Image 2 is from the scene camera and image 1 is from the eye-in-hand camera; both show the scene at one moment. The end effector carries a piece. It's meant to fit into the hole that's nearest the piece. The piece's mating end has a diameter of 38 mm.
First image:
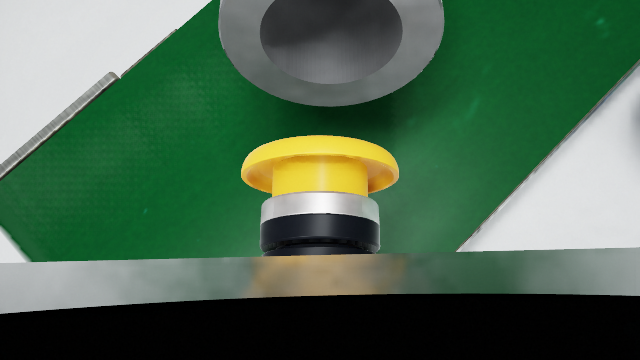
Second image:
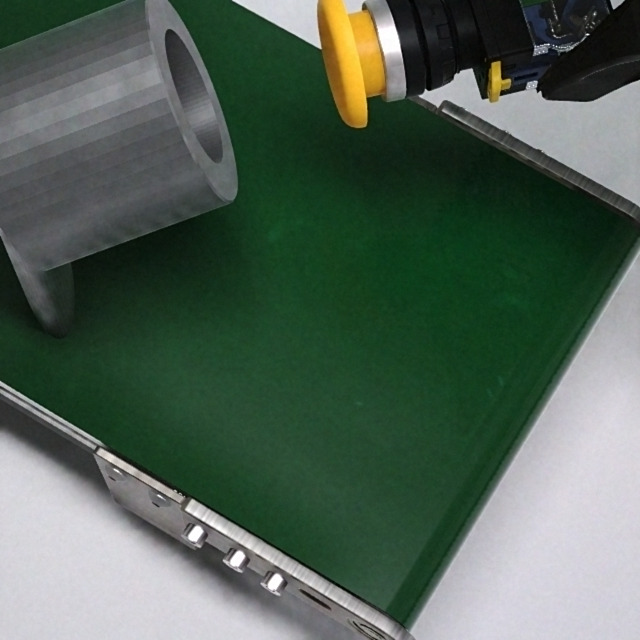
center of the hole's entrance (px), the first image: (331, 36)
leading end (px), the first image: (319, 156)
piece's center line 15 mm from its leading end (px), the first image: (319, 216)
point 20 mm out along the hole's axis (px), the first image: (332, 92)
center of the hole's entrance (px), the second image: (194, 96)
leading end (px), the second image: (329, 62)
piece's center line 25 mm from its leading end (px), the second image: (419, 41)
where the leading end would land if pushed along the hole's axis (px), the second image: (200, 111)
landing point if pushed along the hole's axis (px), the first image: (319, 44)
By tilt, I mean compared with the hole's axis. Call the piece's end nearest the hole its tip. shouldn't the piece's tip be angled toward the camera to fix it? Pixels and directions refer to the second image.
no
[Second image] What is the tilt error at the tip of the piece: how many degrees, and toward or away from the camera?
14° toward the camera
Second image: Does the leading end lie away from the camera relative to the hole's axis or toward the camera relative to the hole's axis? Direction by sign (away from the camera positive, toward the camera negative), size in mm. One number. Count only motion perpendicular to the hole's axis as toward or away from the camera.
1.3
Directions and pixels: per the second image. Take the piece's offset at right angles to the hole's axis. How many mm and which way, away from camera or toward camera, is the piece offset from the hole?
1.3 mm away from the camera.
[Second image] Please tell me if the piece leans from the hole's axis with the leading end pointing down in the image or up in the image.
up
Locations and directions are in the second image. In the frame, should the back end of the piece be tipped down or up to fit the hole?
up
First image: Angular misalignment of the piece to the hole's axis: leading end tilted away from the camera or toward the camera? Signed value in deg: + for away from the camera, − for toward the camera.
-16
